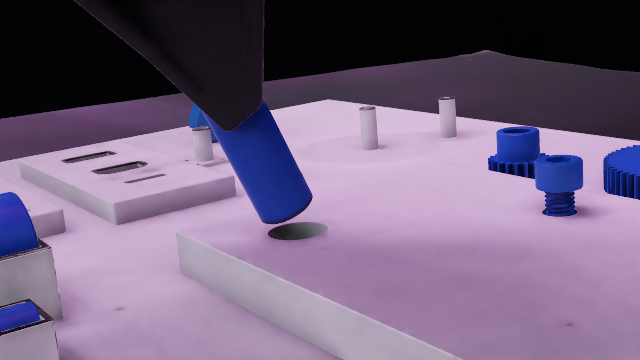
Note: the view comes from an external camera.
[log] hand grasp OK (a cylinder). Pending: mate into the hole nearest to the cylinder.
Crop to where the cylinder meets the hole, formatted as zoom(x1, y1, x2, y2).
zoom(190, 50, 410, 270)
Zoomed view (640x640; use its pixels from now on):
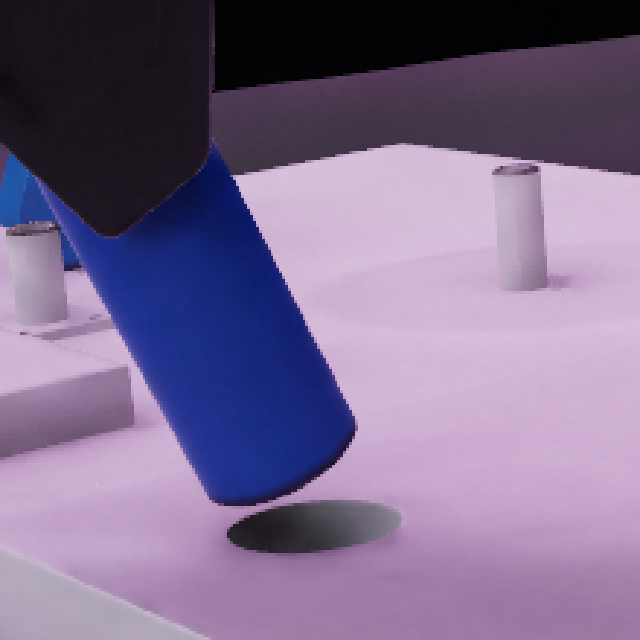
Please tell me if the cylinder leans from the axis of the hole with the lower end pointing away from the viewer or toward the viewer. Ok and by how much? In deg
away, 10°
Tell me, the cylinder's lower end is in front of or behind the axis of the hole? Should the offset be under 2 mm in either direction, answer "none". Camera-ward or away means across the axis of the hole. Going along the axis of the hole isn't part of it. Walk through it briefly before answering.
Lower end at [283, 460], hole at [314, 523]
Gap along the axis ≈ 7.4 mm
Pushed straight in, it lands at [290, 535]
Its miss has a component of 8.6 px toward the viewer
Scale that way ≈ 3.0 px/mm
Offset = 8.6 / 3.0 = 2.9 mm
Answer: in front
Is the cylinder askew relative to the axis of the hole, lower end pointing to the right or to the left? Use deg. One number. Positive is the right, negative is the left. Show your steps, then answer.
Lower end at [283, 460]
20 mm back along its center line: [190, 285]
If it were straight, that would be at [263, 255]
The difference has a component of 74.0 px to the left
At about 10.78 px/mm, that's 74.0 / 10.78 = 6.9 mm
Its rear end leans asin(6.9 / 20) = 20° that way, so its lower end points to the right
Answer: 20
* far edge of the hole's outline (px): [312, 499]
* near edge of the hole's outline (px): [317, 549]
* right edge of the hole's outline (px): [402, 515]
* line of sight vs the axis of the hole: 73°
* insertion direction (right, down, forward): [0.09, 0.97, 0.24]
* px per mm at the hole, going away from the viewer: 3.0
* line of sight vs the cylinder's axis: 66°
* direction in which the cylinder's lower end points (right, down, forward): [0.41, 0.82, 0.40]
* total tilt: 23°
